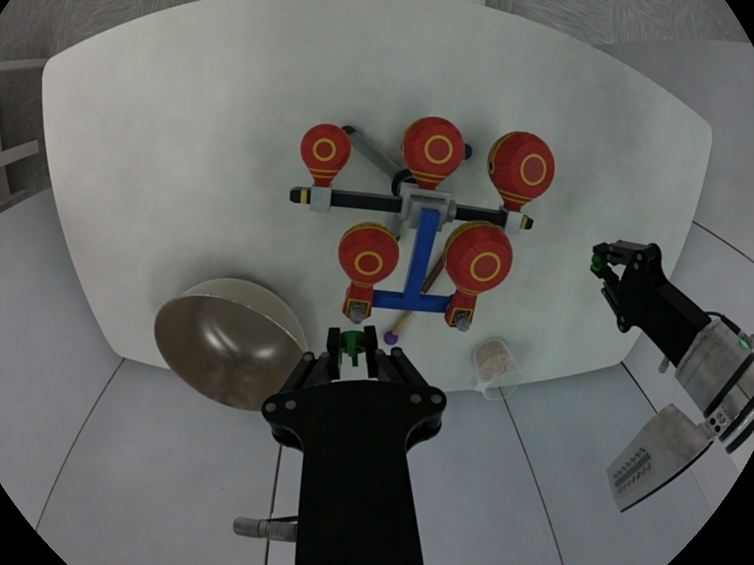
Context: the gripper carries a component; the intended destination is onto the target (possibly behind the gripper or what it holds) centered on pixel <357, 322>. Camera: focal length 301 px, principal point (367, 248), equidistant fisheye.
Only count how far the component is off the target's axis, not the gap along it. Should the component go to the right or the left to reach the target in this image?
The right

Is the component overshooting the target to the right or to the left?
left

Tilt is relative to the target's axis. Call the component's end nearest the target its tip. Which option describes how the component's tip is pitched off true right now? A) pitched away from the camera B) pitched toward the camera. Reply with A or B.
B

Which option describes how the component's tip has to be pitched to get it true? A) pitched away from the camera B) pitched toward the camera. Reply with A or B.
A

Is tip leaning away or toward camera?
toward
